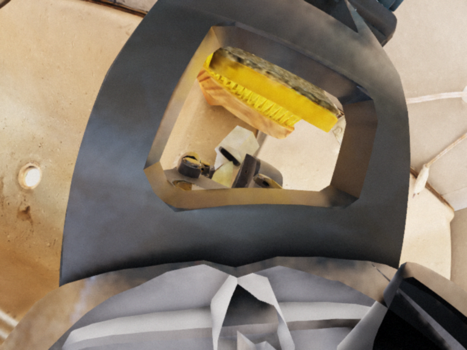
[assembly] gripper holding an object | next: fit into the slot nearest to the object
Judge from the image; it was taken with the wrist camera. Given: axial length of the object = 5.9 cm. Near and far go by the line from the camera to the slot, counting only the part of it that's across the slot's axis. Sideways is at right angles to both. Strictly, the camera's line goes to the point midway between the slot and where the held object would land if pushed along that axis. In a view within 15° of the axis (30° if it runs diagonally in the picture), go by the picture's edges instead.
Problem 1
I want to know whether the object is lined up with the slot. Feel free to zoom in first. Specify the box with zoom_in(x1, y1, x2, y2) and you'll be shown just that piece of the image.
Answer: zoom_in(180, 120, 280, 220)
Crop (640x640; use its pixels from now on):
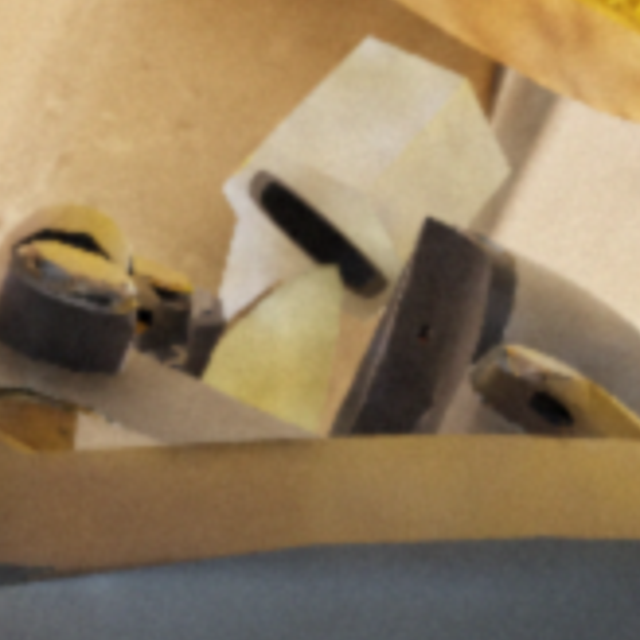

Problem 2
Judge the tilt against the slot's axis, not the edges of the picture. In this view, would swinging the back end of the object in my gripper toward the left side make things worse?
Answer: No

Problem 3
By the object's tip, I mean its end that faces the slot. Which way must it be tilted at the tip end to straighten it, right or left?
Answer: right

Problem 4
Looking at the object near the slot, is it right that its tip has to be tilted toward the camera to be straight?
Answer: No

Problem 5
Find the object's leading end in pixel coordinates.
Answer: (333, 264)

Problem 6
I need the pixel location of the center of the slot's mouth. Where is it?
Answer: (315, 236)

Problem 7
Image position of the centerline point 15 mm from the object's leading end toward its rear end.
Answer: (275, 363)

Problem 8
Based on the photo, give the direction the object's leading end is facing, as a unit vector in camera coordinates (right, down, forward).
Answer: [0.46, -0.83, 0.32]

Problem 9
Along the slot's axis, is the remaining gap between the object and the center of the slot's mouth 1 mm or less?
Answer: Yes

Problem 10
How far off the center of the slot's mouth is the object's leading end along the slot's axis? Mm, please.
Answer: 0.4 mm

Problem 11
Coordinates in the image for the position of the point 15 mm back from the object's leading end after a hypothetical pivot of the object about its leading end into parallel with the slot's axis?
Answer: (263, 344)

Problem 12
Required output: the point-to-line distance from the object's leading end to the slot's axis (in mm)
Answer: 4.2 mm
